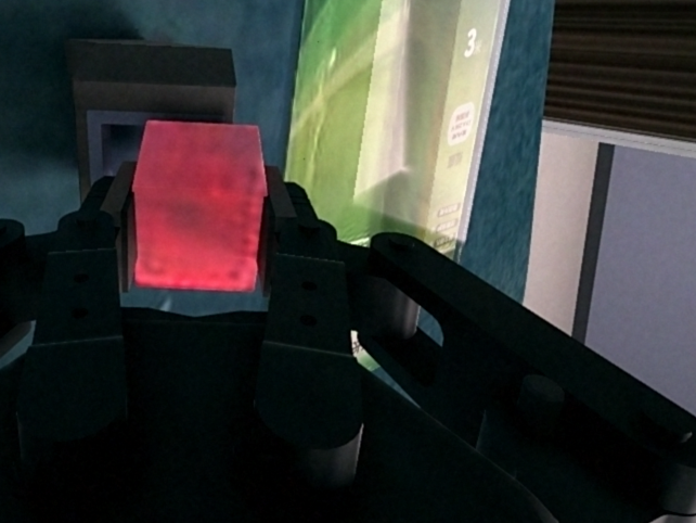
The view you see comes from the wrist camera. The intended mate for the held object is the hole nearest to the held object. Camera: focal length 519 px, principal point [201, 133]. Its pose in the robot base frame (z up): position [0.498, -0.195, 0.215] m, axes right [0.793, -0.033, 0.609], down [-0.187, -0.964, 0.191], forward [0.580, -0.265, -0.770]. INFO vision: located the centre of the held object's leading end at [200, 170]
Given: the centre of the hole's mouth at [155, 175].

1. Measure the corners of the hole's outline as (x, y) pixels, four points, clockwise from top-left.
[100, 123], [210, 128], [205, 223], [105, 219]
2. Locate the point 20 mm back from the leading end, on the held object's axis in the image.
[198, 209]
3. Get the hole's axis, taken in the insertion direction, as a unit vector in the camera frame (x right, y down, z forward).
[0.01, -0.44, 0.90]
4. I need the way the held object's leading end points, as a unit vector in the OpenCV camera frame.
[0.02, -0.52, 0.85]
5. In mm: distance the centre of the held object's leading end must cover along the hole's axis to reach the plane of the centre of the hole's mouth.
5.3 mm
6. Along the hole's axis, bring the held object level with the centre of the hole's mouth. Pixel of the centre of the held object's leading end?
[200, 162]
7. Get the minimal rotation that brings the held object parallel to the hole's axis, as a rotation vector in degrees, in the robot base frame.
[-4, 1, -3]
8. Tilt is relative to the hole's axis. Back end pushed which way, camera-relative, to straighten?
Toward the camera.
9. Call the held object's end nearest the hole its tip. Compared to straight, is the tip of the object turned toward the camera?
Yes
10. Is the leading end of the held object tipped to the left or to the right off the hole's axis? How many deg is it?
0°
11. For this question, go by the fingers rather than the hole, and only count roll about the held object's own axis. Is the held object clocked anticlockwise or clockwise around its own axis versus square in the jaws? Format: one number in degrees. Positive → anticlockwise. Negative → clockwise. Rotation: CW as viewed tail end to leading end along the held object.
-1
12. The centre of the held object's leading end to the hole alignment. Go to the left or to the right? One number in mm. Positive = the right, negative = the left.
-14.6
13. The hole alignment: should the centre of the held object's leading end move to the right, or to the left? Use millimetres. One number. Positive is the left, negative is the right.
+14.6
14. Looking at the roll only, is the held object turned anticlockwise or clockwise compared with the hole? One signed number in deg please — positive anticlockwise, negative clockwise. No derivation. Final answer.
0
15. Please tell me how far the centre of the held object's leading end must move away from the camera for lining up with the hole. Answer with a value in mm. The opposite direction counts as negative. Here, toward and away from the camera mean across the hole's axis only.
+6.9
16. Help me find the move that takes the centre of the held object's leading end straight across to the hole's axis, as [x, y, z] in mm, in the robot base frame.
[-11.5, -4.7, -10.2]
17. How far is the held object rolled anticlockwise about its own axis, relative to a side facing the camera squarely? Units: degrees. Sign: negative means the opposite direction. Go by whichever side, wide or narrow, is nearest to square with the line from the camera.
-1
